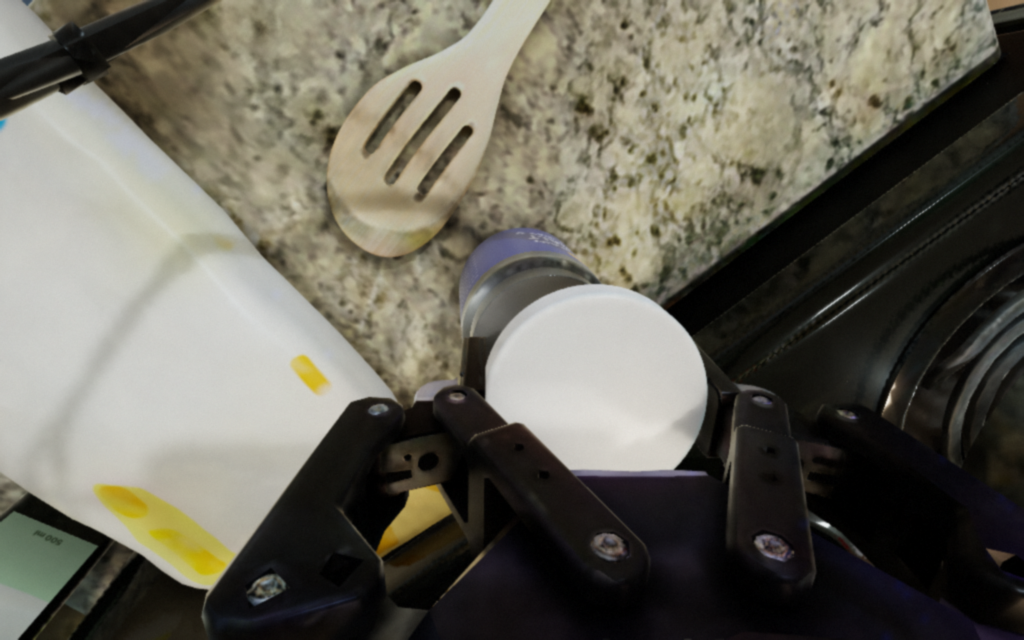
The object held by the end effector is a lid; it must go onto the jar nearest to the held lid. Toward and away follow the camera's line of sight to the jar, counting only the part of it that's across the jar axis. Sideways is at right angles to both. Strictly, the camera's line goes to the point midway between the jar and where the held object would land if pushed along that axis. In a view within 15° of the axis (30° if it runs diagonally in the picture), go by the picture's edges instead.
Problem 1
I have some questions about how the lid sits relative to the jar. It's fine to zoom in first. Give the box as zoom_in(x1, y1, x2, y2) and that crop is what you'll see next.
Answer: zoom_in(360, 150, 780, 570)
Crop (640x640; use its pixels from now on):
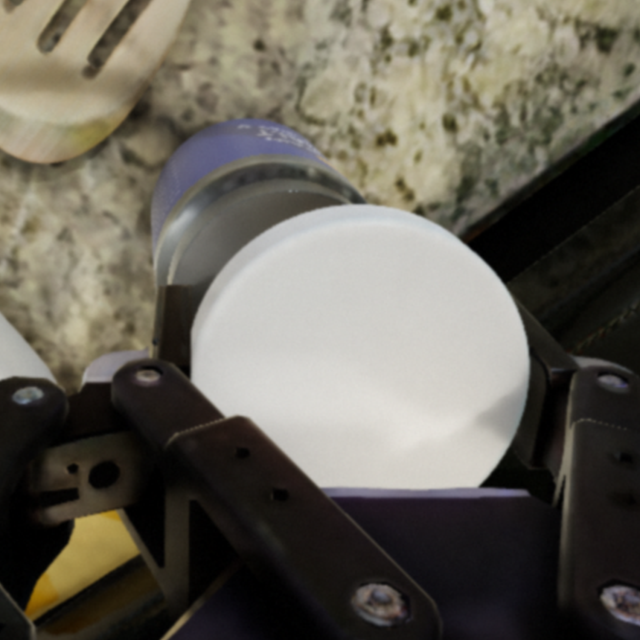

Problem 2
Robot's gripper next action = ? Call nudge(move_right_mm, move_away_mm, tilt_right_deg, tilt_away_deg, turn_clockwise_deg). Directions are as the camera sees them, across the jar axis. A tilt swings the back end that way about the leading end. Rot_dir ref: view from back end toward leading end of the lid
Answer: nudge(-6.0, 0.1, 1, 7, 0)

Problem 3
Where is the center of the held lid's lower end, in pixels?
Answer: [349, 365]

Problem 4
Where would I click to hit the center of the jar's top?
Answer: [286, 305]

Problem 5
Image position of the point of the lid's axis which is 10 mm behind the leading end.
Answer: [361, 387]

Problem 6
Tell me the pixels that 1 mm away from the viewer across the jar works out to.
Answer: 3.6

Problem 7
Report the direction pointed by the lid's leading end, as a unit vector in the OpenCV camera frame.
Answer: [-0.06, -0.26, 0.96]

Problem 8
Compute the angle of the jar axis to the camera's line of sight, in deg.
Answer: 27°

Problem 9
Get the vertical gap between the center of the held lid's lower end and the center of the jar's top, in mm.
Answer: 36.8 mm

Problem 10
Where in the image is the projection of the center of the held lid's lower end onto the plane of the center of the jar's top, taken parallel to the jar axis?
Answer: [308, 293]

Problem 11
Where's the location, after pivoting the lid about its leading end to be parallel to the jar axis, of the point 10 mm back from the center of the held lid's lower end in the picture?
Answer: [364, 391]

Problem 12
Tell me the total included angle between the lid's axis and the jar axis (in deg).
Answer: 7°
